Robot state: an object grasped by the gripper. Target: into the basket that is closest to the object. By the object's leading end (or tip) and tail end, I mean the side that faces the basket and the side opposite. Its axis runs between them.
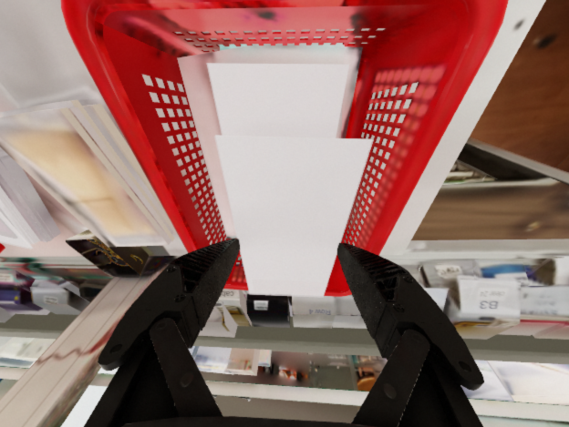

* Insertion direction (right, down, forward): [0.06, -0.63, 0.77]

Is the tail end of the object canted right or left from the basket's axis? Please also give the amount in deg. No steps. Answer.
1 degree right

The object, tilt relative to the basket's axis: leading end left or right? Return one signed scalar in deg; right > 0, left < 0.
-1

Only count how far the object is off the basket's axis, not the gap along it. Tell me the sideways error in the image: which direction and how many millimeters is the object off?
Right, 13 mm

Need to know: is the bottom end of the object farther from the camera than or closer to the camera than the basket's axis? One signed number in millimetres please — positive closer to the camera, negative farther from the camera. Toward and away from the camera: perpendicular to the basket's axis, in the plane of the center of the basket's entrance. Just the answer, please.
-27

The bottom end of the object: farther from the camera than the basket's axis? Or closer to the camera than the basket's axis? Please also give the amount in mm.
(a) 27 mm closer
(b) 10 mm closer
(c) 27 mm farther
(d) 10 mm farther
c
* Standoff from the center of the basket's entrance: 4 mm
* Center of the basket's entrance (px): (276, 216)
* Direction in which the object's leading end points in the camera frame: [0.03, -0.62, 0.78]

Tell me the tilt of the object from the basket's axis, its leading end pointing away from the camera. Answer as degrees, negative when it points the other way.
1
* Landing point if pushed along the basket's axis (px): (288, 240)
